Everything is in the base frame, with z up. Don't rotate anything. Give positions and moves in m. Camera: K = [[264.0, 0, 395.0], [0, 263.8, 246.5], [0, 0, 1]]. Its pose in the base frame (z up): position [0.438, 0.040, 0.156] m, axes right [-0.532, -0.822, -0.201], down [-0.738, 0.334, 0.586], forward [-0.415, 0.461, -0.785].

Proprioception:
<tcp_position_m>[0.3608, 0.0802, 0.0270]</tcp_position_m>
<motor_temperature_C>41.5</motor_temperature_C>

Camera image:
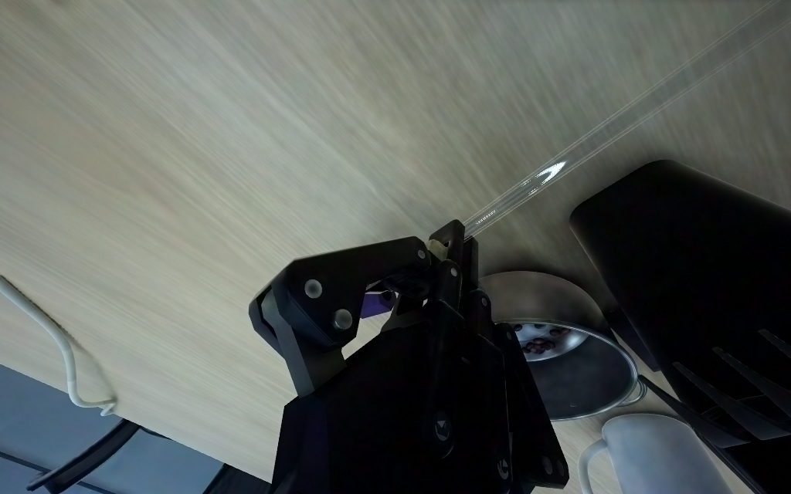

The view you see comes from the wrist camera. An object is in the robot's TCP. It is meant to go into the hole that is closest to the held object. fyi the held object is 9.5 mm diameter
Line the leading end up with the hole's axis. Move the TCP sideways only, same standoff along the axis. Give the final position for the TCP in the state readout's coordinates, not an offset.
[0.3584, 0.0802, 0.0302]
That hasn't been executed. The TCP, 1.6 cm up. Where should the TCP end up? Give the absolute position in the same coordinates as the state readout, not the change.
[0.3608, 0.0802, 0.0430]
